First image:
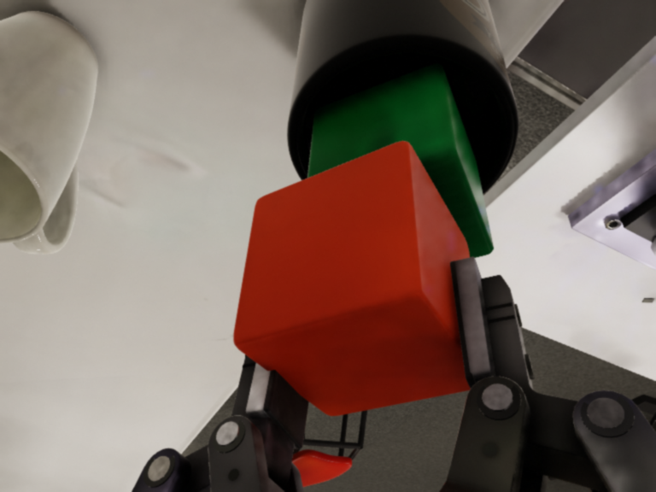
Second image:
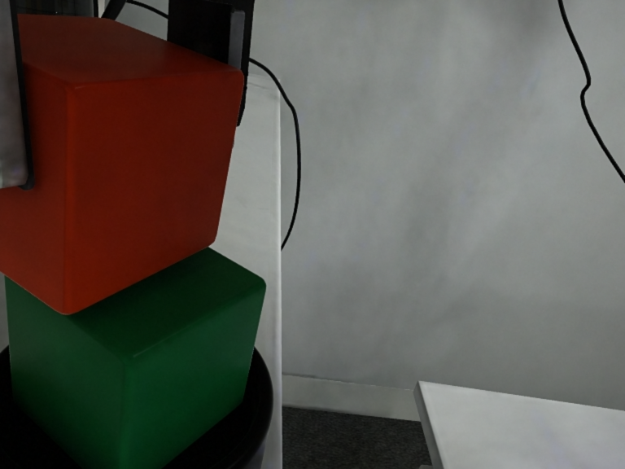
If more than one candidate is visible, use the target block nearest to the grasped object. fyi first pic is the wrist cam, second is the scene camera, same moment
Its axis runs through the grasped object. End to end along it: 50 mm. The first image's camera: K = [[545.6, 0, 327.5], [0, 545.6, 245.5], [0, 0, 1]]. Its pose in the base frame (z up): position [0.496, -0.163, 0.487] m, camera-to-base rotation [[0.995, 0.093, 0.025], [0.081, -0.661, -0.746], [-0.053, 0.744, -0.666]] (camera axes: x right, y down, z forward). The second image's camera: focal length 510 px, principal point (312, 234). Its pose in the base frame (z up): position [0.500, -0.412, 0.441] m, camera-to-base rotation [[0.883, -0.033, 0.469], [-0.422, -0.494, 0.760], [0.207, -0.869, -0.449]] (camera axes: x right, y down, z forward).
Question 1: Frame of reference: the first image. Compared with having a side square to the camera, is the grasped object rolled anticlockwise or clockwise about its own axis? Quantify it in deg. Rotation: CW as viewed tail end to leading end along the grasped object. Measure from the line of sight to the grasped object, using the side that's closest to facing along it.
27° anticlockwise

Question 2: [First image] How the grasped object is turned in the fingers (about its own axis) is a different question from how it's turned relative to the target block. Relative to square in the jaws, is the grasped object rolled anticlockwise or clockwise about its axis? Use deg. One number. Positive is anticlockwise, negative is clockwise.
7

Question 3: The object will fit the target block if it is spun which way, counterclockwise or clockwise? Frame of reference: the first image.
clockwise

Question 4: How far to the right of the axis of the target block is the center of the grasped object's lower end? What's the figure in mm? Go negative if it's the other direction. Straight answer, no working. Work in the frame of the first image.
-12.2

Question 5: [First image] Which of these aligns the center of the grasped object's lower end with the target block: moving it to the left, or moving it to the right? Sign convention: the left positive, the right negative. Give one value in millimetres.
-12.2

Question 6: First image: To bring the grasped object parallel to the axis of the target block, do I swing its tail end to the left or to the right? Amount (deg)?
1° left

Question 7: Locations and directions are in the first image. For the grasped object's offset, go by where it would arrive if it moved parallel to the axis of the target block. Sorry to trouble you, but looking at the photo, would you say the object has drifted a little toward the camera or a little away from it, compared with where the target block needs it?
toward

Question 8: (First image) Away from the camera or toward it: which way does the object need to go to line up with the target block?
away

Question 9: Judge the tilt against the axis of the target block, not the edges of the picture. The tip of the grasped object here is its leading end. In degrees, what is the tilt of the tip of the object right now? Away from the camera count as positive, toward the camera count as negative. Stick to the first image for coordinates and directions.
-2°

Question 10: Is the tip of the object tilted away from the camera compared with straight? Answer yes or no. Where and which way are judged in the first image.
no
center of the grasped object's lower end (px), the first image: (365, 220)
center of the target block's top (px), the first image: (403, 228)
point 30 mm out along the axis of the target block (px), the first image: (407, 301)
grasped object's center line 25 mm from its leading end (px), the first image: (365, 285)
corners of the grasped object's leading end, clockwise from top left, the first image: (254, 197), (407, 136), (468, 242), (334, 283)
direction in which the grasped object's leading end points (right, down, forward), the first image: [0.04, -0.77, 0.64]
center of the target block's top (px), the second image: (144, 271)
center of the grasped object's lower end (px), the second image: (86, 235)
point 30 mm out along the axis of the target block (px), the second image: (151, 168)
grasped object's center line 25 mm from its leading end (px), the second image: (89, 147)
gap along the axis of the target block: 6.8 mm
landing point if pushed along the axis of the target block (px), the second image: (86, 256)
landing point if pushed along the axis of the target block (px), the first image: (365, 205)

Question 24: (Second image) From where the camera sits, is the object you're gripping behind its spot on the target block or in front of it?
Behind
